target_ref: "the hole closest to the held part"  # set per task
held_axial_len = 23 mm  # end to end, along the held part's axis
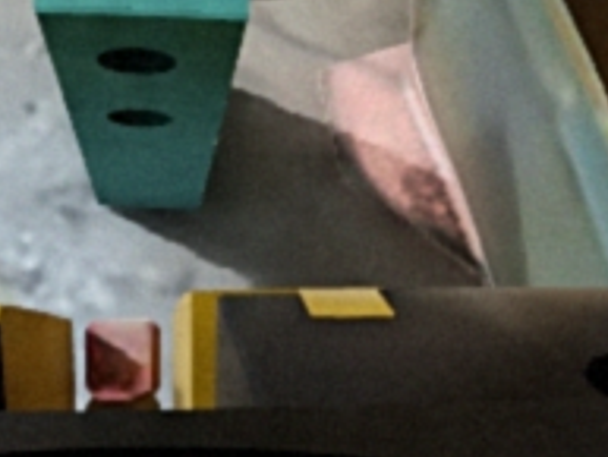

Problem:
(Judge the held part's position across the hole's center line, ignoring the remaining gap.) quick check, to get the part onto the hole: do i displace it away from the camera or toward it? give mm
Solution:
toward the camera, 2.0 mm
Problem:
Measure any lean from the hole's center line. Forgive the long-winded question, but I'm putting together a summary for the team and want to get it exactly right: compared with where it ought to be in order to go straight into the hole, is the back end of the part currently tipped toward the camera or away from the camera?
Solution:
Away
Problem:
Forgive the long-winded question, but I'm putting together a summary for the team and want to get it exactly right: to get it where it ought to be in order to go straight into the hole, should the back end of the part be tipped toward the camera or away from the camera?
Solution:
Toward
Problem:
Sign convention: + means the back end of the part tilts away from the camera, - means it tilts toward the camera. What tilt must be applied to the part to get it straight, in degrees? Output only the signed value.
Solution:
-6
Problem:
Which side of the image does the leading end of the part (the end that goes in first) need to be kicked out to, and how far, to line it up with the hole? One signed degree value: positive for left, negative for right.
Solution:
-4°
